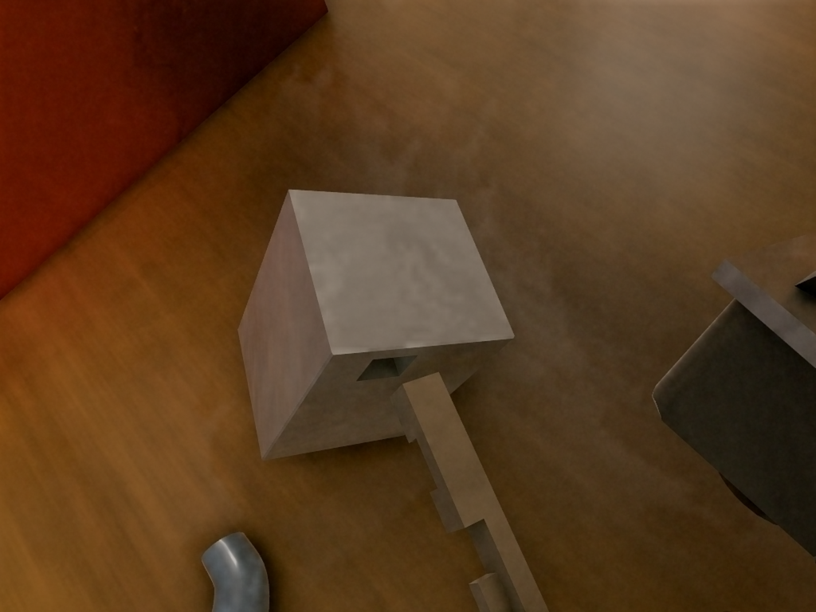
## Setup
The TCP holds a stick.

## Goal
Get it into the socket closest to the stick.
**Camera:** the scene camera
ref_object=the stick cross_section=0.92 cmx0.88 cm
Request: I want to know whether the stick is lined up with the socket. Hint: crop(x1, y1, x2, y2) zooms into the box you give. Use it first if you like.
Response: crop(270, 290, 550, 570)
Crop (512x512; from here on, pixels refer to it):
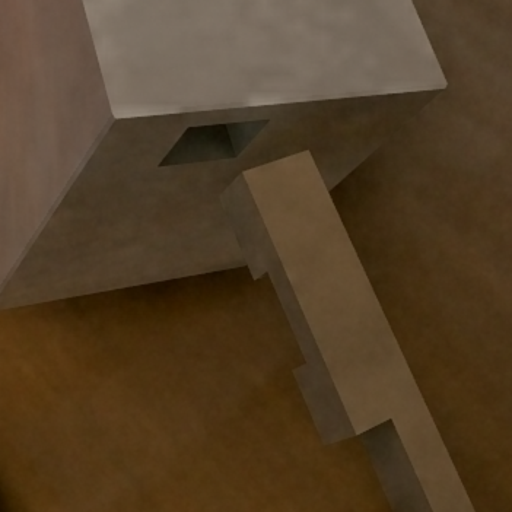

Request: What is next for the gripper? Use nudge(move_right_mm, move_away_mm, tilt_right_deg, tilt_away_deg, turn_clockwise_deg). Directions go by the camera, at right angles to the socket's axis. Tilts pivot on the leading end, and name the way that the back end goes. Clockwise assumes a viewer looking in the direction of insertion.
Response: nudge(-4.6, -1.1, -6, -7, 6)

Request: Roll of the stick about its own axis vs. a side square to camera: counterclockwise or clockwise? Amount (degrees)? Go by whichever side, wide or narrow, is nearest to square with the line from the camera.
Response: Clockwise, 27°
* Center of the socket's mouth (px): (213, 143)
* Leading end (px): (263, 173)
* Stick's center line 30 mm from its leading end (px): (370, 417)
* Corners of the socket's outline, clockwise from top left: (188, 127), (271, 118), (236, 157), (156, 167)
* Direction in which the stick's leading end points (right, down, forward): [-0.40, -0.86, 0.31]
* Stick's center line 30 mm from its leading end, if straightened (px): (346, 427)
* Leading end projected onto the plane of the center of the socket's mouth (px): (250, 134)
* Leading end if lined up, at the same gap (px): (225, 182)
